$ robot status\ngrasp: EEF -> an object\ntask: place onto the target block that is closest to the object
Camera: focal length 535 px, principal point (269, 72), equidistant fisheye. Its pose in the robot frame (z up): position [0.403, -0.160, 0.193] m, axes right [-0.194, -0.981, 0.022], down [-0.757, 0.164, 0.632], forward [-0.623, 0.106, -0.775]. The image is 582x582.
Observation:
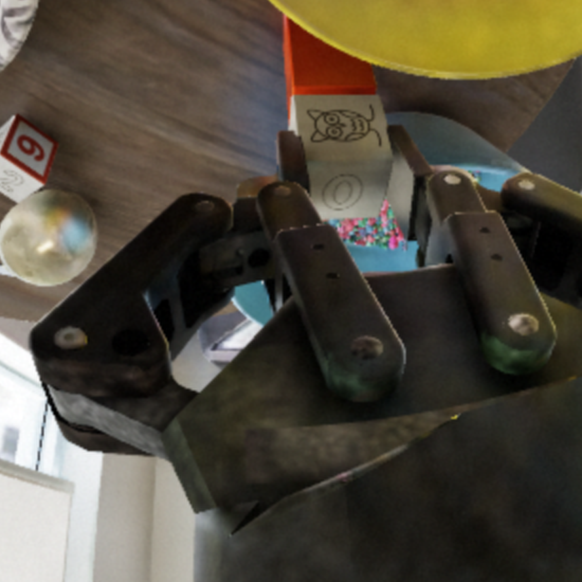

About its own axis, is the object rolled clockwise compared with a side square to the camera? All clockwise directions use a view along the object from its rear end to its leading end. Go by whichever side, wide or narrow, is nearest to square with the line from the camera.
Yes
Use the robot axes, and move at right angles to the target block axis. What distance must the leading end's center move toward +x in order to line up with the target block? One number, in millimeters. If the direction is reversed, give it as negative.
2
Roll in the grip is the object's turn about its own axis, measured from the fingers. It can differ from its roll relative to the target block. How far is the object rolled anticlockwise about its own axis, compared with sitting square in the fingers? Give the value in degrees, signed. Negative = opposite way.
-2
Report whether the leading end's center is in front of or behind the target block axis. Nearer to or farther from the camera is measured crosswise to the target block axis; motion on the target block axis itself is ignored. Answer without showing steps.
Behind
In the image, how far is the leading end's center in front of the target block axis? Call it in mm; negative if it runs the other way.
-2
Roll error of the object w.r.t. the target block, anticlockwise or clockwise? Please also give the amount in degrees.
2 degrees clockwise
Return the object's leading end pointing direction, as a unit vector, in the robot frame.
[0.01, 0.01, -1.00]
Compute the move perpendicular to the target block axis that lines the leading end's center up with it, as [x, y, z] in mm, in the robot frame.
[1.7, -0.7, 0.0]
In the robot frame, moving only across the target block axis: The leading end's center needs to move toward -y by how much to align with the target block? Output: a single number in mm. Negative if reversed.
1
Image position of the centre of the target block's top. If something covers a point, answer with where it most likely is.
(332, 118)
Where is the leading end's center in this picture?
(331, 125)
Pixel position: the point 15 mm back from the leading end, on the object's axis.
(336, 157)
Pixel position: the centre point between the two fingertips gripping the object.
(337, 155)
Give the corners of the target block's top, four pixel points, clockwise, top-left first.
(292, 87), (378, 86), (367, 145), (289, 147)
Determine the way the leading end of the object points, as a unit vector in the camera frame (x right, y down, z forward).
[-0.04, -0.63, 0.77]
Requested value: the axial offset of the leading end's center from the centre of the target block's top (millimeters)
2
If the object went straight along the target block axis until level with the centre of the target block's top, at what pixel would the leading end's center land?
(330, 121)
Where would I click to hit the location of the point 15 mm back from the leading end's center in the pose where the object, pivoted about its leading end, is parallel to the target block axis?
(336, 157)
